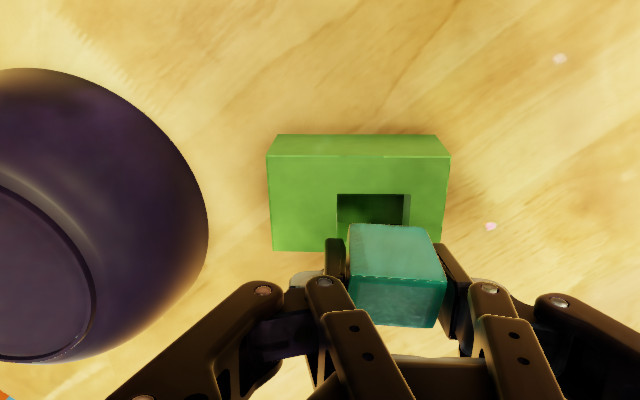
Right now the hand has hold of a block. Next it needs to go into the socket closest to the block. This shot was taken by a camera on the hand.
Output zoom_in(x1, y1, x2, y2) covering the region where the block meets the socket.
zoom_in(270, 170, 470, 370)
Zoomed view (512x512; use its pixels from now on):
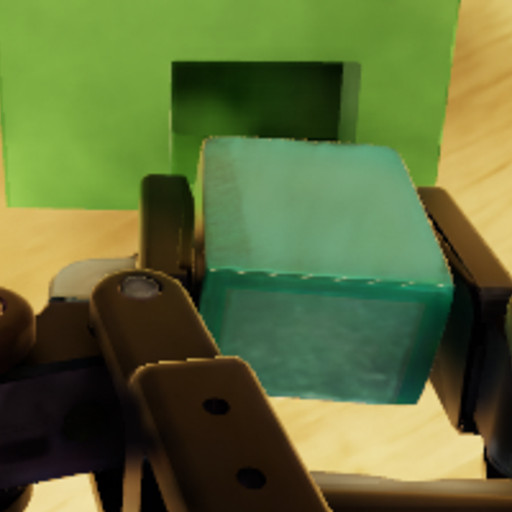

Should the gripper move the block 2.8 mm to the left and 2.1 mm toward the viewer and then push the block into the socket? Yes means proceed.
No. Swing the block's back end 5° toward the viewer, pivoting on its leading end. Turn it 5° anticlockwise, as seen from its back end. Then make that move, and push it straight in.

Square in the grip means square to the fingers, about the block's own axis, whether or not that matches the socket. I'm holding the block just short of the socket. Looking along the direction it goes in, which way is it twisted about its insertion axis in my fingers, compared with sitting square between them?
Clockwise

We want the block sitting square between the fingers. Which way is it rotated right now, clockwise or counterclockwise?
Right now it's rotated clockwise, by 2°.

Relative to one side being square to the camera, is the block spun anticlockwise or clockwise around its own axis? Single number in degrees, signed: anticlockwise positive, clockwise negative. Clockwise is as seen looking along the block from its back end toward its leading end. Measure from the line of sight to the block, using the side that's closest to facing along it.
-16
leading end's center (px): (290, 199)
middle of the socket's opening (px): (262, 125)
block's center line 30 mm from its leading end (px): (312, 327)
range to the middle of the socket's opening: 19.1 cm
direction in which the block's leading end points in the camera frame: [0.03, -0.50, 0.87]
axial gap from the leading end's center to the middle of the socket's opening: 23.6 mm
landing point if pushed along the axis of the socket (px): (279, 133)
